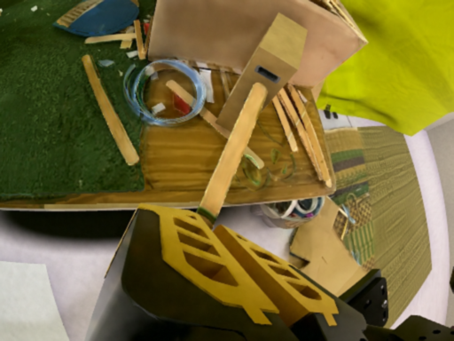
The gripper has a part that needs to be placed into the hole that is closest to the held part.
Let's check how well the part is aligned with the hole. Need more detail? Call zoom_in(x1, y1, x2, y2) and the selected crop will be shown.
zoom_in(200, 50, 300, 150)
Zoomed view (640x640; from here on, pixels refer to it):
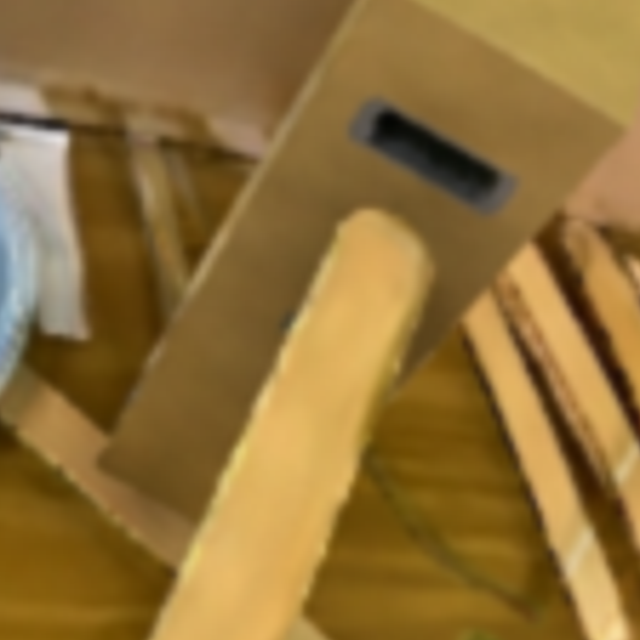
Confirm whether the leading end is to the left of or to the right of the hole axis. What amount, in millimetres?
0 mm
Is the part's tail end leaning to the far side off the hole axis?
yes
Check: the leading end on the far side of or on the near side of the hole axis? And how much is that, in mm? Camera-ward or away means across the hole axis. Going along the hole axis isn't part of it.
far side, 4 mm
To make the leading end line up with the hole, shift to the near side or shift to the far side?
near side
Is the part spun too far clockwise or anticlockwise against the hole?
clockwise
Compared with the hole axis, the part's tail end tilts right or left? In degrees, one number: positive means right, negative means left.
-1
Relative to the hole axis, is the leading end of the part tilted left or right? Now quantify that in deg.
right, 1°
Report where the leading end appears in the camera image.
[400, 223]
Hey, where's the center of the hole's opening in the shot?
[432, 157]
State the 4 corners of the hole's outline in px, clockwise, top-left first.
[383, 105], [505, 176], [480, 208], [360, 139]
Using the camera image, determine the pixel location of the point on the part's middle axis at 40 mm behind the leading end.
[243, 583]
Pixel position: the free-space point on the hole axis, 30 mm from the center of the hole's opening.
[339, 380]
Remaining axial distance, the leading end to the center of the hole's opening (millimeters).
5 mm
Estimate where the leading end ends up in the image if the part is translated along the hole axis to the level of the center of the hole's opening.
[414, 188]
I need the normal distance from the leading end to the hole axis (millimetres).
4 mm
